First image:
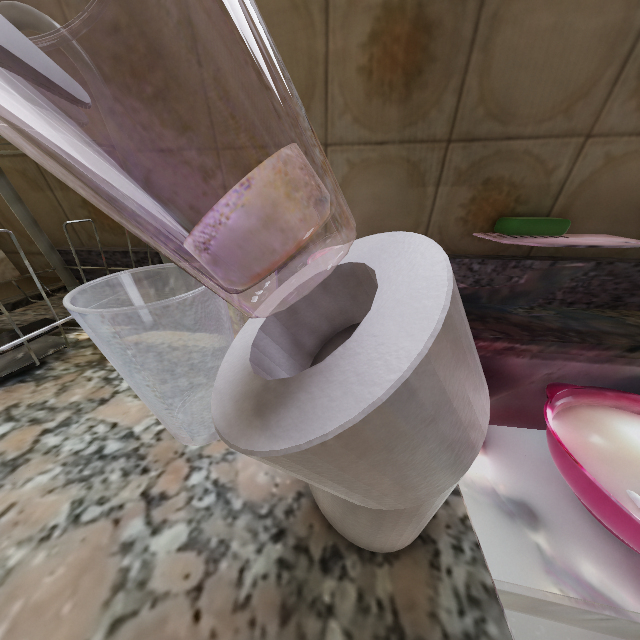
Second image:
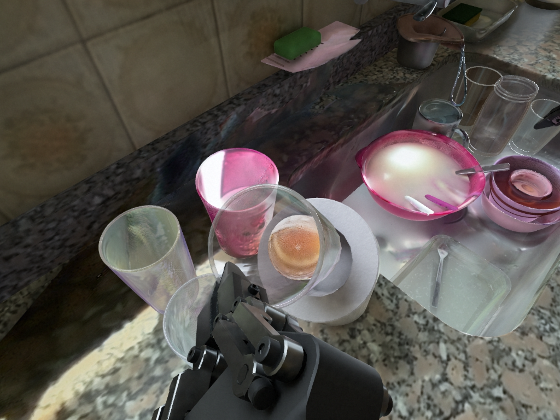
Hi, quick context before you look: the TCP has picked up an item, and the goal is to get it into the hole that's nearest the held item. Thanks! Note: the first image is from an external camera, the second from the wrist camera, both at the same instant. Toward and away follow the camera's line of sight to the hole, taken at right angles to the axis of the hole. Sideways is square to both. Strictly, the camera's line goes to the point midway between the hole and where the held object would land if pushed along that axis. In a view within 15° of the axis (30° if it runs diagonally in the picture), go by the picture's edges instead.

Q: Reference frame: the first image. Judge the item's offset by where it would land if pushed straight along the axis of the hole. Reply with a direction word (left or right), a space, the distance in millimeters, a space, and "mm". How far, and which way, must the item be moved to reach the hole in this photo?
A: left 8.0 mm

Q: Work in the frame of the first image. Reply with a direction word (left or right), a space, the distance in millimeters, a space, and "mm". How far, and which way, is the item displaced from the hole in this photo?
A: right 8.0 mm

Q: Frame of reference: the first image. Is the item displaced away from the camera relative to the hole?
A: Yes

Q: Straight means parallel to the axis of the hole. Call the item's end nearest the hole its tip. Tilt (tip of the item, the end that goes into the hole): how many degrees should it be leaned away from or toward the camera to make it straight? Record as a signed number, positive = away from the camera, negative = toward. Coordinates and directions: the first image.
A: 2°

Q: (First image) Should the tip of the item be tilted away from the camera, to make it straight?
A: Yes
